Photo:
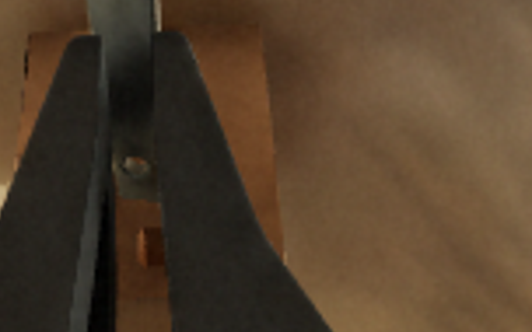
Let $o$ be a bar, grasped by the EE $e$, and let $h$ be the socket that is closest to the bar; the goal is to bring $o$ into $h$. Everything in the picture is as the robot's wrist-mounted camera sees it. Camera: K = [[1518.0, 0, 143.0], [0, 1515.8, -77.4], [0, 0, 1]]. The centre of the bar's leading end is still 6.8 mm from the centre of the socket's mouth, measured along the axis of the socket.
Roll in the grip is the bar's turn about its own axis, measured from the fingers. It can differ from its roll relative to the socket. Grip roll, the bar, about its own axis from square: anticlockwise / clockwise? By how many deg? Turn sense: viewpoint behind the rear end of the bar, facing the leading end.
clockwise, 14 degrees
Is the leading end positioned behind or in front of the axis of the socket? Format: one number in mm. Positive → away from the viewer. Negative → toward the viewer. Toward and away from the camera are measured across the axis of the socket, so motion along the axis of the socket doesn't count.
1.6
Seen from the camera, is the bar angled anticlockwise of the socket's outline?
No
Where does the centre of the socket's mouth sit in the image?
(185, 245)
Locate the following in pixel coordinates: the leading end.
(144, 195)
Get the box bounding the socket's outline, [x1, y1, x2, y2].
[138, 224, 233, 267]
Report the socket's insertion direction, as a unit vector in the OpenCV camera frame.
[0.05, 0.82, 0.56]
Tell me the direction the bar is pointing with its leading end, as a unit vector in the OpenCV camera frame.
[0.07, 0.82, 0.57]
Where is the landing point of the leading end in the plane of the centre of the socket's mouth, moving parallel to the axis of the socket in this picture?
(147, 238)
